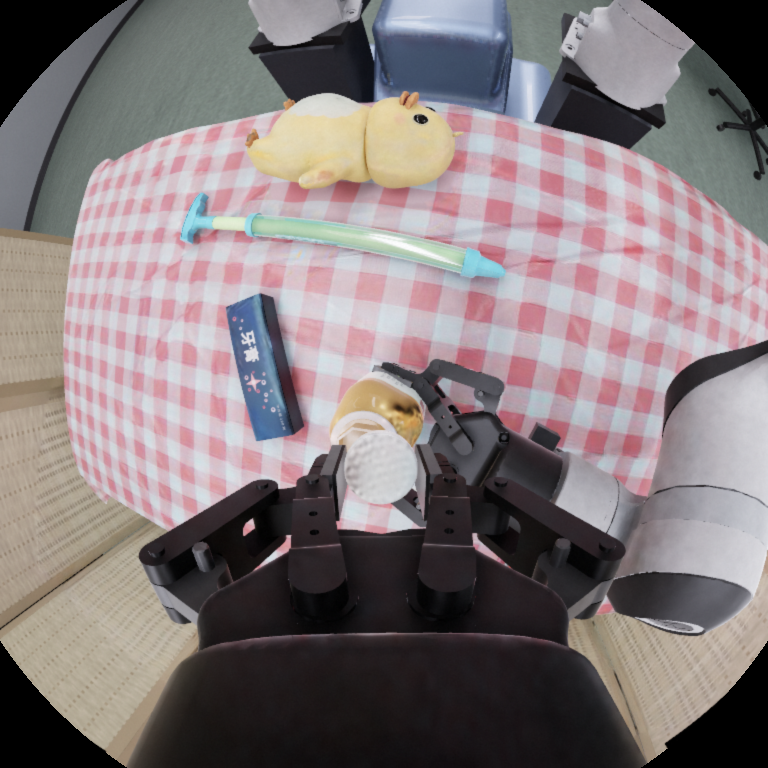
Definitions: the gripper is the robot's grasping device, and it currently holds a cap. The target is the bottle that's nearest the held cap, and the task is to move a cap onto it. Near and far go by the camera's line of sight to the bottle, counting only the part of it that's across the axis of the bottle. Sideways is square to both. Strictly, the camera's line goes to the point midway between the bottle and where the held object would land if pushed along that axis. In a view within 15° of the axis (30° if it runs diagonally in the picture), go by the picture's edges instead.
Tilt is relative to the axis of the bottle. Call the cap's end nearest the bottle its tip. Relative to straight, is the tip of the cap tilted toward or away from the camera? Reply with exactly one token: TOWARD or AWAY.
AWAY

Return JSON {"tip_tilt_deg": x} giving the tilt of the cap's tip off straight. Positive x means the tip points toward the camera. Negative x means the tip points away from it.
{"tip_tilt_deg": -16}

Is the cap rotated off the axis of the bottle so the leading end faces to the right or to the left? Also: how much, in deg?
left, 2°

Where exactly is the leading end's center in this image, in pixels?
(380, 464)

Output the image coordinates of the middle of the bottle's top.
(360, 452)

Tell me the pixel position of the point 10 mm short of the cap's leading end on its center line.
(380, 468)

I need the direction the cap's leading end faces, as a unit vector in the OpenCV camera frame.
[-0.01, 0.07, 1.00]

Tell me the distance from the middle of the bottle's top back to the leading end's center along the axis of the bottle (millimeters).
14.4 mm

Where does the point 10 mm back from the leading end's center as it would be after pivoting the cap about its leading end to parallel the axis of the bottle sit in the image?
(377, 472)

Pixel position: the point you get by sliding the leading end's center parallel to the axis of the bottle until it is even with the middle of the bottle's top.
(384, 454)
